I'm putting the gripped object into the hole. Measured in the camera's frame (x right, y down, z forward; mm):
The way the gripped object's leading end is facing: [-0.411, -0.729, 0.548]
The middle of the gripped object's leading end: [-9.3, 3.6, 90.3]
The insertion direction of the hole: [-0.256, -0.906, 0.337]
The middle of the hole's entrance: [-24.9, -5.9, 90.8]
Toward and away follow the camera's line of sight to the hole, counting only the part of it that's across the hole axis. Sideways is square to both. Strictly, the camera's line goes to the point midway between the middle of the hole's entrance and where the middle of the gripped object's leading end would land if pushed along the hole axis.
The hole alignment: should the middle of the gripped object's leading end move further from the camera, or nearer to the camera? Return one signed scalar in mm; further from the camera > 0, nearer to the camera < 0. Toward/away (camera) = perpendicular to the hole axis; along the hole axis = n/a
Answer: -2

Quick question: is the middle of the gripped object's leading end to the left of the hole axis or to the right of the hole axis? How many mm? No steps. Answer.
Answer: Right, 13 mm

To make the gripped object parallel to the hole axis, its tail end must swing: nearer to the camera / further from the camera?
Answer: Further

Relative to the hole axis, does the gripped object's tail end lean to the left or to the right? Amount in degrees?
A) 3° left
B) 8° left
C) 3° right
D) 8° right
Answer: D
